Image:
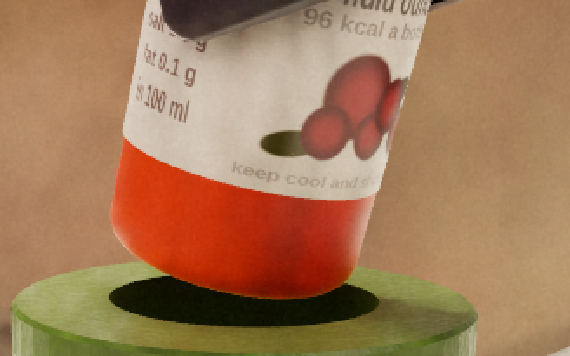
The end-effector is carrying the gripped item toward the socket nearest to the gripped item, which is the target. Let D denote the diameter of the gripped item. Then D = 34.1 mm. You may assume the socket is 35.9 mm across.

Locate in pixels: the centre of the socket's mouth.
(244, 296)
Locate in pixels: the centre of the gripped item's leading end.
(227, 258)
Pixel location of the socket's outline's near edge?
(244, 327)
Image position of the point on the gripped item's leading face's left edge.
(112, 233)
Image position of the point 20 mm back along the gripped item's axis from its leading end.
(261, 114)
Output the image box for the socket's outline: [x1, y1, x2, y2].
[109, 272, 379, 327]
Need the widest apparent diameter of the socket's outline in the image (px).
270
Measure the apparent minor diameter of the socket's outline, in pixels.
55
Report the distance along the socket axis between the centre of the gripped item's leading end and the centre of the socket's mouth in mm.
5 mm
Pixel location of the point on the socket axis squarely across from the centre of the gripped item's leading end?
(244, 262)
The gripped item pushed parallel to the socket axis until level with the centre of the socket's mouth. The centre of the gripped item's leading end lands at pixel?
(227, 292)
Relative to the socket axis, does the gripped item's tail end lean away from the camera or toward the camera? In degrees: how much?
9° toward
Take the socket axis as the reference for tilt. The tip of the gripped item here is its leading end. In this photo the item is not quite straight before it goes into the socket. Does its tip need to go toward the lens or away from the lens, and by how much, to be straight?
Toward the lens, 9°
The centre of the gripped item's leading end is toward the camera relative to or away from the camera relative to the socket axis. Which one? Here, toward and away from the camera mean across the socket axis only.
Away
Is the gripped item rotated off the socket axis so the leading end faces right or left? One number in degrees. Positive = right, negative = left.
-12
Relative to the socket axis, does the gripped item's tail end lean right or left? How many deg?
12° right
